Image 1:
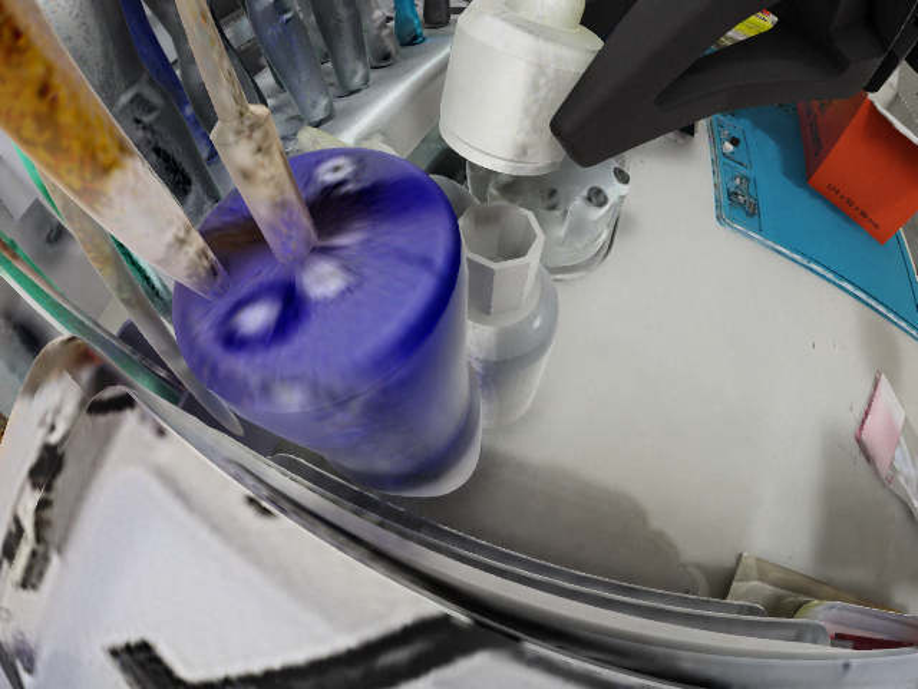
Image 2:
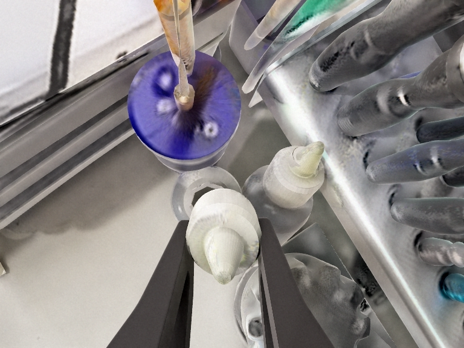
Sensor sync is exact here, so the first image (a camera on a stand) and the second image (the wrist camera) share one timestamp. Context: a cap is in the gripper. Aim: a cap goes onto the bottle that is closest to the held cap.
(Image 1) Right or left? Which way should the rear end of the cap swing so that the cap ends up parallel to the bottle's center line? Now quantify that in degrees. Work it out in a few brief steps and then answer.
Leading end at (503, 134)
20 mm back along its center line: (539, 29)
If it were straight, that would be at (511, 27)
The difference has a component of 28.7 px right
At about 7.15 px/mm, that's 28.7 / 7.15 = 4.0 mm
Its rear end leans asin(4.0 / 20) = 12° that way, so its leading end points left
Final answer: Left, 12°

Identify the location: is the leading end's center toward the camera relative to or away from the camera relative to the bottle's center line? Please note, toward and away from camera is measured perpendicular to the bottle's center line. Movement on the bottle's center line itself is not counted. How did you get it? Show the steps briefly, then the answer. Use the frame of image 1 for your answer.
Leading end at (503, 134), bottle at (499, 232)
Gap along the axis ≈ 19.3 mm
Pushed straight on, it lands at (497, 209)
Its miss has a component of 22.1 px away from the camera
Scale that way ≈ 3.65 px/mm
Offset = 22.1 / 3.65 = 6.1 mm
Final answer: Away

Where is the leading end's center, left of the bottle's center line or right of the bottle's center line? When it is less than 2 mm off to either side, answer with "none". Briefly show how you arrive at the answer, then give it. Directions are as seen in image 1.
Leading end at (503, 134), bottle at (499, 232)
Gap along the axis ≈ 19.3 mm
Pushed straight on, it lands at (497, 209)
Its miss has a component of 3.8 px left
Scale that way ≈ 4.99 px/mm
Offset = 3.8 / 4.99 = 0.8 mm
Final answer: none

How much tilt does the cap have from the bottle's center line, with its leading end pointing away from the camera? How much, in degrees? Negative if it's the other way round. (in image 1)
-5
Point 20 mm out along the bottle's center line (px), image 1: (506, 152)
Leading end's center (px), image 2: (223, 220)
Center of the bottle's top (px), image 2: (208, 205)
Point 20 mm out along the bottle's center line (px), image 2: (209, 210)
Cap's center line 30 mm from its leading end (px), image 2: (221, 258)
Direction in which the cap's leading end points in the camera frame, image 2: [0.00, -0.20, 0.98]
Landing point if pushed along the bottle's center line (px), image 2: (221, 213)

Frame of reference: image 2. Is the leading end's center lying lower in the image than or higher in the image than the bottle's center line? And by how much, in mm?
Lower, 3.3 mm

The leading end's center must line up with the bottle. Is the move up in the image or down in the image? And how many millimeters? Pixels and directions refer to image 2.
Up, 3.3 mm

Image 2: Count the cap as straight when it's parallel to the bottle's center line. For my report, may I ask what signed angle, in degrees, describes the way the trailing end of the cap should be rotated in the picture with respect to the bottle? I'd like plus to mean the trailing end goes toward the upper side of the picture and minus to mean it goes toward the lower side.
+12°

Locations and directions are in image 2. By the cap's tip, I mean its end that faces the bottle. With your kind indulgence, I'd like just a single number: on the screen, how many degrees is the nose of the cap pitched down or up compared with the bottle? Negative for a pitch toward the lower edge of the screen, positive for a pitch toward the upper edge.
+12°
